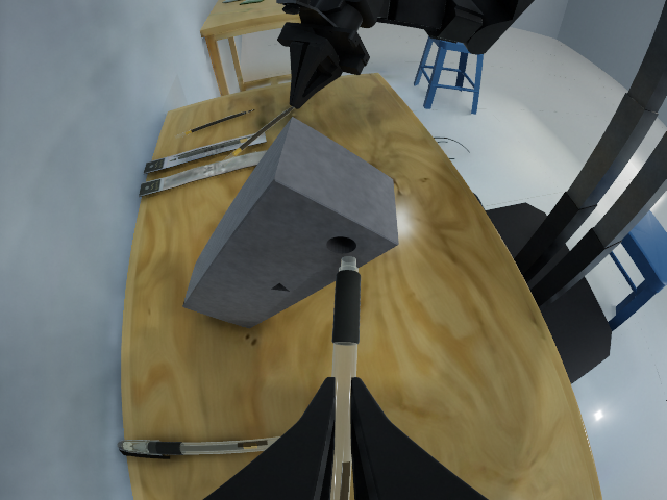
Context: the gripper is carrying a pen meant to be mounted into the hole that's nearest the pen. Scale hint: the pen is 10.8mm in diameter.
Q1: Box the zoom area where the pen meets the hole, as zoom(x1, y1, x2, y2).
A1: zoom(260, 210, 400, 350)
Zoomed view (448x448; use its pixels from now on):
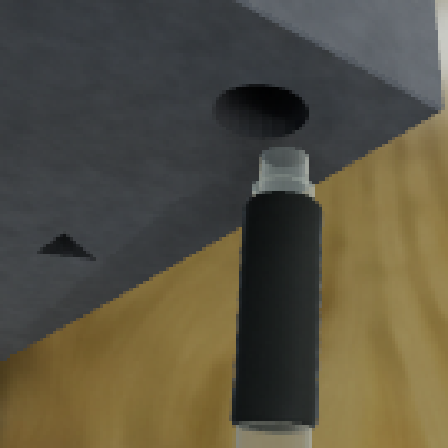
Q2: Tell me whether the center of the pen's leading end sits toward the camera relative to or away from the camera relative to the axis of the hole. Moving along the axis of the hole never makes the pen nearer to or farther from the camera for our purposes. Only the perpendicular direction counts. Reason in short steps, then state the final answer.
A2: Leading end at (284, 157), hole at (260, 112)
Gap along the axis ≈ 1.6 mm
Pushed straight in, it lands at (285, 147)
Its miss has a component of 33.6 px away from the camera
Scale that way ≈ 4.05 px/mm
Offset = 33.6 / 4.05 = 8.3 mm
Answer: away
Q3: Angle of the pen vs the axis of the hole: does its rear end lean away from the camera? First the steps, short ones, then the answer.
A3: Leading end at (284, 157)
30 mm back along its center line: (276, 373)
If it were straight, that would be at (276, 365)
The difference has a component of 9.1 px away from the camera
At about 2.58 px/mm, that's 9.1 / 2.58 = 3.5 mm
Its rear end leans asin(3.5 / 30) = 7° that way, so its leading end points toward the camera
Answer: yes
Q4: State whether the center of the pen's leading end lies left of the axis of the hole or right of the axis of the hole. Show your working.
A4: Leading end at (284, 157), hole at (260, 112)
Gap along the axis ≈ 1.6 mm
Pushed straight in, it lands at (285, 147)
Its miss has a component of 25.9 px right
Scale that way ≈ 7.39 px/mm
Offset = 25.9 / 7.39 = 3.5 mm
Answer: right
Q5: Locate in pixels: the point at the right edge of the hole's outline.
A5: (309, 114)
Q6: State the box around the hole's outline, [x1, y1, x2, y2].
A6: [212, 84, 309, 138]
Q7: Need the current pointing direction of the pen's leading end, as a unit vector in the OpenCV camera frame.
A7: [0.05, -0.90, 0.44]
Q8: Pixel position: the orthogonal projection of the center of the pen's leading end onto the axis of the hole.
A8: (260, 122)
